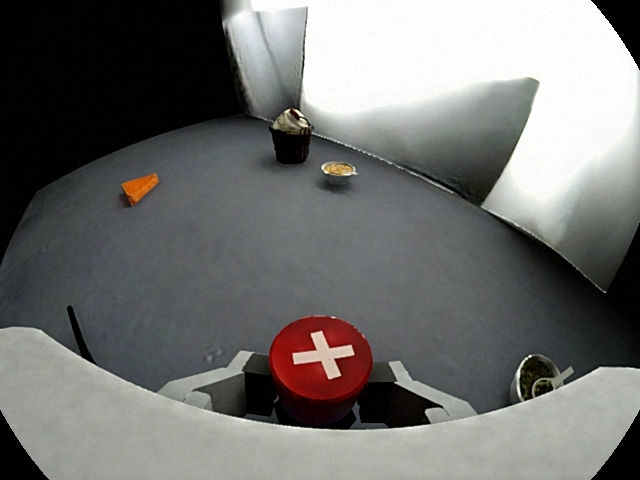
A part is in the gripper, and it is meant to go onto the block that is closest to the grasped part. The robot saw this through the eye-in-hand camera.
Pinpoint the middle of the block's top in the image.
[314, 412]

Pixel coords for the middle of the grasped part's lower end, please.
[317, 390]

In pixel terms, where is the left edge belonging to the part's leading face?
[278, 388]

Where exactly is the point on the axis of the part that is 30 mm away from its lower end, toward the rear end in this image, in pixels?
[321, 355]

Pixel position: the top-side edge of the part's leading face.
[317, 357]

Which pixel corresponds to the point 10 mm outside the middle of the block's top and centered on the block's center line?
[315, 408]

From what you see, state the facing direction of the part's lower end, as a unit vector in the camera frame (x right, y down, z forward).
[-0.04, 0.82, 0.57]

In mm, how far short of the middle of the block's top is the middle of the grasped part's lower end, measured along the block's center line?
Unclear when looking along the axis: about 0 to 5 mm. A side view would help.

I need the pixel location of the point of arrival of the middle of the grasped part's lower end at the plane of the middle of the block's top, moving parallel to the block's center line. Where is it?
[317, 391]

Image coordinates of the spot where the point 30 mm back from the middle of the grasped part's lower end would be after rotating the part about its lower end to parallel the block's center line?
[320, 363]

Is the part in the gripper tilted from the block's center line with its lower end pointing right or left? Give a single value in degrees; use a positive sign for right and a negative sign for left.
0

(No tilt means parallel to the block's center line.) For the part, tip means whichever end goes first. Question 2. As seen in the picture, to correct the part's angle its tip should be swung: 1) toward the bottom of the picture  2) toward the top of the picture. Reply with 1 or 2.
2

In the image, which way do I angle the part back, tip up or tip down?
Tip up

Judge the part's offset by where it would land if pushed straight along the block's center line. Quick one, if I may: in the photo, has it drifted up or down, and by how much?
Up, 9.1 mm
